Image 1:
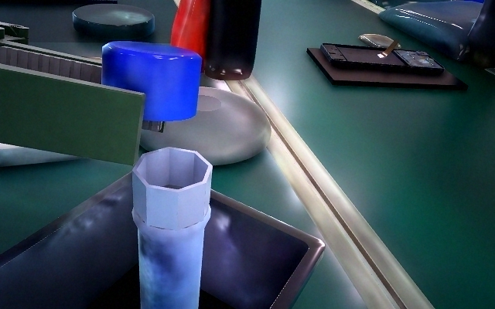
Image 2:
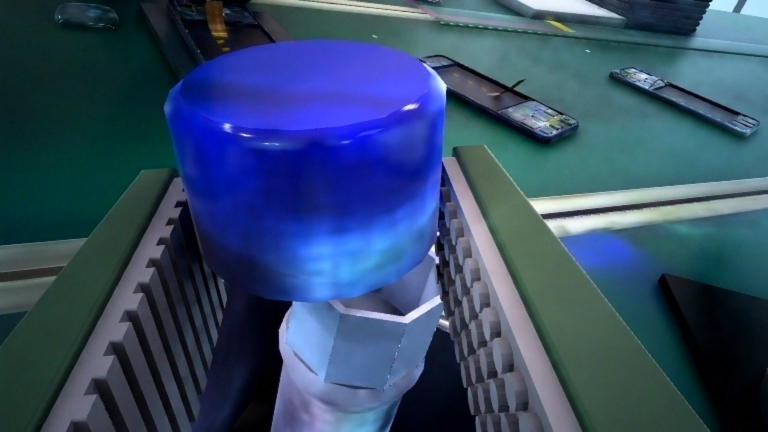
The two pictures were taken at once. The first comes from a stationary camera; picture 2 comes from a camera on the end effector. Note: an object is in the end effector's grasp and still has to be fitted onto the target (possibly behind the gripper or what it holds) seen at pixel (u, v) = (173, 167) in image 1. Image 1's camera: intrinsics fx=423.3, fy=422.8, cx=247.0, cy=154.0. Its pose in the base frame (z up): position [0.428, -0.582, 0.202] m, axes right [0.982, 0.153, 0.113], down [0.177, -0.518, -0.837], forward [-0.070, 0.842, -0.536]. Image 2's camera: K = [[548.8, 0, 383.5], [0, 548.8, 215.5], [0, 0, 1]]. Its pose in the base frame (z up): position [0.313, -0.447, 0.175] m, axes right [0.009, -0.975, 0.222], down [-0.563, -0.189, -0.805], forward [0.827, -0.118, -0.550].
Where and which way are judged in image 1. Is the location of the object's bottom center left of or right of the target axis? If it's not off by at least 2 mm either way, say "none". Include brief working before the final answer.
Bottom at (149,107), target at (173,167)
Gap along the axis ≈ 16.6 mm
Pushed straight on, it lands at (150,146)
Its miss has a component of 22.7 px left
Scale that way ≈ 2.71 px/mm
Offset = 22.7 / 2.71 = 8.4 mm
So: left
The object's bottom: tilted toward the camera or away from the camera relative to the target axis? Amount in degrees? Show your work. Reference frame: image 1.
If it were straight, the object would be seen about 63° from end-on
It's seen about 76° from end-on
Its back end leans 76 - 63 = 13° away from the camera, so its bottom points toward the camera
So: 13° toward
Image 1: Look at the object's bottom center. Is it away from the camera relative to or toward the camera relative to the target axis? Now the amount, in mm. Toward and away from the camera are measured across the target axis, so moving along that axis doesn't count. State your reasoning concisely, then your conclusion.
Image 1: bottom at (149,107), target at (173,167)
Image 2: bottom at (320,220), target at (374,265)
Let g be the gap along the axis, d the offset away from image 1's camera, and s the offset to the right in image 1
s ≈ -8.4 mm
In image 1 it looks 21.9 mm out along the axis: 0.82 g + 0.57 d + 0.02 s = 21.9
In image 2 it looks -9.4 mm across the axis (right is positive): -0.89 d - 0.45 s = -9.4
Solving: g = 16.6 mm, d = 14.8 mm
So: 14.8 mm away
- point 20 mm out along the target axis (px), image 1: (174,119)
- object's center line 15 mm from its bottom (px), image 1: (152,67)
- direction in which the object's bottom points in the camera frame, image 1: [-0.14, 0.93, 0.33]
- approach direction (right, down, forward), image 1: [-0.11, 0.84, 0.54]
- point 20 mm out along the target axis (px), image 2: (400,173)
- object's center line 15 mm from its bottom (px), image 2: (312,125)
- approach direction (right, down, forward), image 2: [-0.22, 0.80, 0.55]
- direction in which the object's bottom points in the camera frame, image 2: [0.01, 0.82, 0.57]
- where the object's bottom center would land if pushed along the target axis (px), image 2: (304,302)
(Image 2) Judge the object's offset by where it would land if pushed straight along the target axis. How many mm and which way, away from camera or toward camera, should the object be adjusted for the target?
13.6 mm away from the camera.
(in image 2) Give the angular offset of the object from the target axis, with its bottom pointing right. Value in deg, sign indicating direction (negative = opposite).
13
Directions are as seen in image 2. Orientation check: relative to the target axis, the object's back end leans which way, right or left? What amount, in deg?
13° left
